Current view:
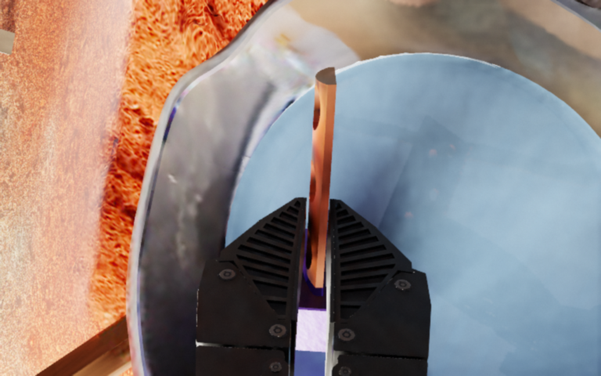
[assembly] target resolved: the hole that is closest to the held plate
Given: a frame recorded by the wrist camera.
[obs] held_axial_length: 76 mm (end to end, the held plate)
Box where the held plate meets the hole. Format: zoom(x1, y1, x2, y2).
zoom(200, 6, 570, 376)
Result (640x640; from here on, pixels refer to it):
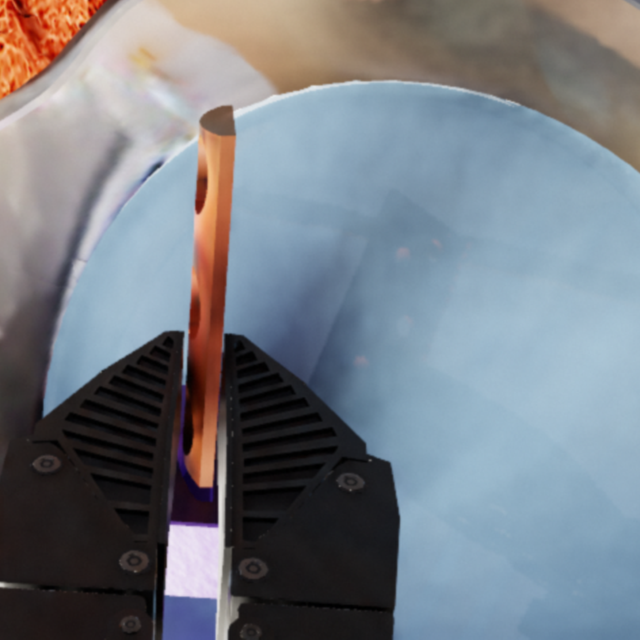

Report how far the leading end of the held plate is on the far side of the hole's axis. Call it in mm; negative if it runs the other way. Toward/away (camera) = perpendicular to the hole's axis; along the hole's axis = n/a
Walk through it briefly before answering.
Leading end at (197, 446), hole at (195, 447)
Gap along the axis ≈ 2.2 mm
Pushed straight in, it lands at (197, 454)
Its miss has a component of 6.8 px toward the camera
Scale that way ≈ 2.76 px/mm
Offset = 6.8 / 2.76 = 2.5 mm
Answer: -2.5

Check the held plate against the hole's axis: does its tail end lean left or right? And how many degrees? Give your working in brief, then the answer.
Leading end at (197, 446)
50 mm back along its center line: (207, 240)
If it were straight, that would be at (209, 256)
The difference has a component of 3.1 px left
At about 4.81 px/mm, that's 3.1 / 4.81 = 0.6 mm
Its tail end leans asin(0.6 / 50) = 1° that way, so its leading end points right
Answer: left, 1°

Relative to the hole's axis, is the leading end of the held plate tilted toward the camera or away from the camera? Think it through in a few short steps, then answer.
If it were straight, the held plate would be seen about 50° from end-on
It's seen about 60° from end-on
Its tail end leans 60 - 50 = 10° away from the camera, so its leading end points toward the camera
Answer: toward

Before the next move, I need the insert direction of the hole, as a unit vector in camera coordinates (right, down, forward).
[-0.03, 0.85, 0.52]

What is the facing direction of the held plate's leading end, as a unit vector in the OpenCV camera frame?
[-0.03, 0.93, 0.36]
